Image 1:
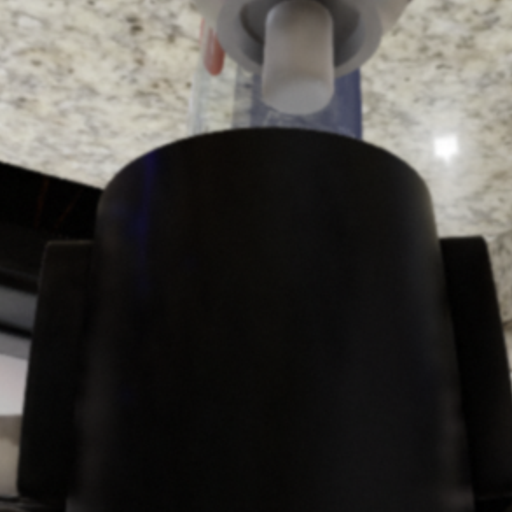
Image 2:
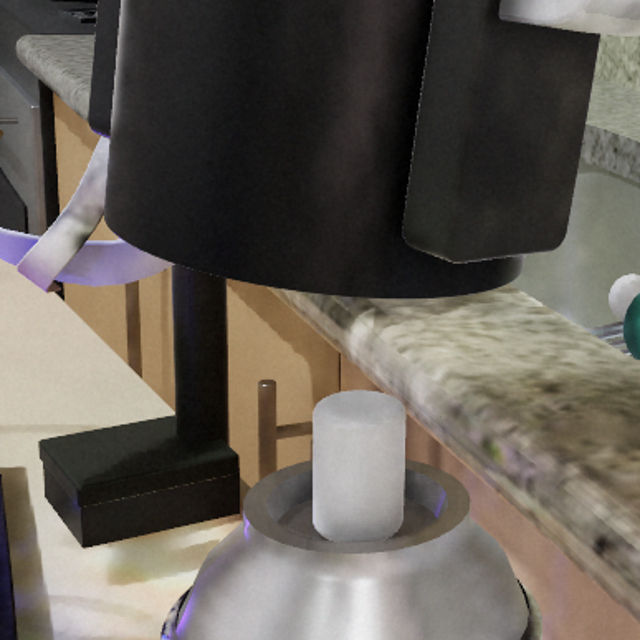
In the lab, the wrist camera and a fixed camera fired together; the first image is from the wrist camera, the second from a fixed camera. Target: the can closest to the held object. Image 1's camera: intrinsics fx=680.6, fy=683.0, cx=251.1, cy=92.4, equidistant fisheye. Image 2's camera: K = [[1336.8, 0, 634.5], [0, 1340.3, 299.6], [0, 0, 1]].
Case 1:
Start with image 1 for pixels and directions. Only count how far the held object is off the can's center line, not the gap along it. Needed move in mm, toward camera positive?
3.0 mm
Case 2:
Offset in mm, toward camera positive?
-3.0 mm
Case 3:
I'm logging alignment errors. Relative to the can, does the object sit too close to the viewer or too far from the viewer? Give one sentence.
It sits too far from the viewer.
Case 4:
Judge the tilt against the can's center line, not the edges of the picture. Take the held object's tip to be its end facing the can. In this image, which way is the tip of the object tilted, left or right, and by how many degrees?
Left, 4 degrees
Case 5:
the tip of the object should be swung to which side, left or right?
right
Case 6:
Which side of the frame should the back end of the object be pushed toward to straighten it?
Left
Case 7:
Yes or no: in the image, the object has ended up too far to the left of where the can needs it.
Yes
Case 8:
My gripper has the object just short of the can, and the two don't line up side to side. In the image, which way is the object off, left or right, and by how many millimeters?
Left, 4.2 mm
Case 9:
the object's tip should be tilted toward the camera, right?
yes
